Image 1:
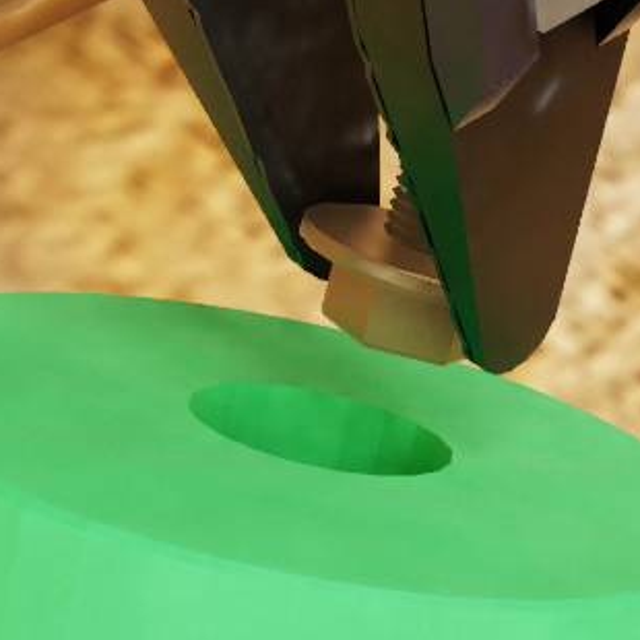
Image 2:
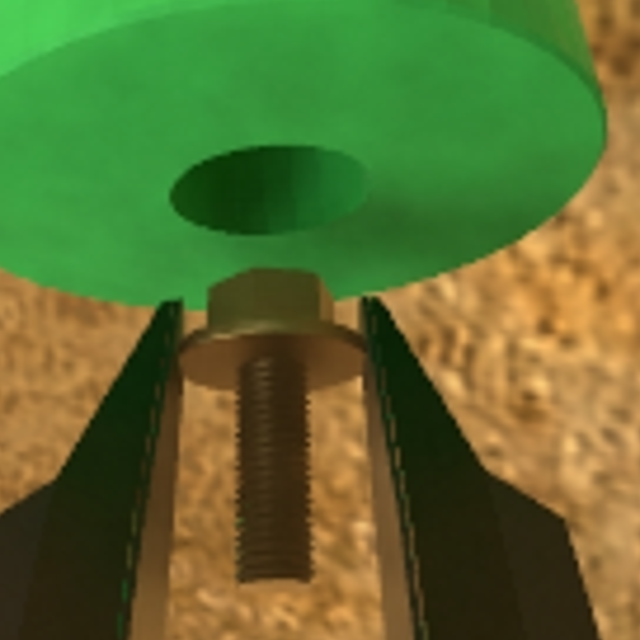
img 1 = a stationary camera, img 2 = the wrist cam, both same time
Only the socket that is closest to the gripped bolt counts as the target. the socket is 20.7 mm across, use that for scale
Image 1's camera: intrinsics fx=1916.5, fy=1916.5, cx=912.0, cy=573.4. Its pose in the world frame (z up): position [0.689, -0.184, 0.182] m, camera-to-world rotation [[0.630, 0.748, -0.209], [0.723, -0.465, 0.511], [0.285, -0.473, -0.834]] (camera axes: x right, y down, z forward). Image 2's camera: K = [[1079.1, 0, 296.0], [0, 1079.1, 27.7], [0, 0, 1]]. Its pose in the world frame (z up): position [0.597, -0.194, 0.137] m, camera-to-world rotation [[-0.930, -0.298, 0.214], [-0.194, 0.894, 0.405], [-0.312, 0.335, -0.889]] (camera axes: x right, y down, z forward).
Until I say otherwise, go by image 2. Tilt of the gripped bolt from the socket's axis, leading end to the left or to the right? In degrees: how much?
right, 3°
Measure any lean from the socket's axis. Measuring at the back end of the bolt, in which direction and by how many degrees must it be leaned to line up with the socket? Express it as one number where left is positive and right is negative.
-3°
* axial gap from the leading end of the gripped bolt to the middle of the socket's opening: 7.8 mm
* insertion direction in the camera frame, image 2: [-0.08, -0.82, 0.56]
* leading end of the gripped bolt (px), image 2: (271, 288)
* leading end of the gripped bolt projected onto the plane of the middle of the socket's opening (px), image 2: (266, 218)
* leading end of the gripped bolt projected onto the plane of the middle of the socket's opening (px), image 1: (381, 426)
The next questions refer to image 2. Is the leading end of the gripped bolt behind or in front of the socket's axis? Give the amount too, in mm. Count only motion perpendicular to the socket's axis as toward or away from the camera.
behind, 6.1 mm
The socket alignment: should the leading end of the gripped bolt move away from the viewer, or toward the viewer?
toward
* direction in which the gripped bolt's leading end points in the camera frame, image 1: [-0.33, 0.89, 0.32]
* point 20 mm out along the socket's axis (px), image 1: (375, 187)
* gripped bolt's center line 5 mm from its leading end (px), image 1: (417, 280)
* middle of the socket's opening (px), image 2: (271, 193)
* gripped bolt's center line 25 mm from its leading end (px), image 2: (274, 555)
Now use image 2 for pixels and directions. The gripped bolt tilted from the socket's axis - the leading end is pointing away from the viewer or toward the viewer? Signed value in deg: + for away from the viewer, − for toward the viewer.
1
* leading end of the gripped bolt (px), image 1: (402, 337)
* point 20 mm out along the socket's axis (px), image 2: (286, 390)
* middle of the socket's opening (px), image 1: (323, 428)
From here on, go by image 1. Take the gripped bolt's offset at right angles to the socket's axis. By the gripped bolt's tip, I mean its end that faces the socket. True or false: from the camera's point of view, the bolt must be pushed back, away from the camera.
False
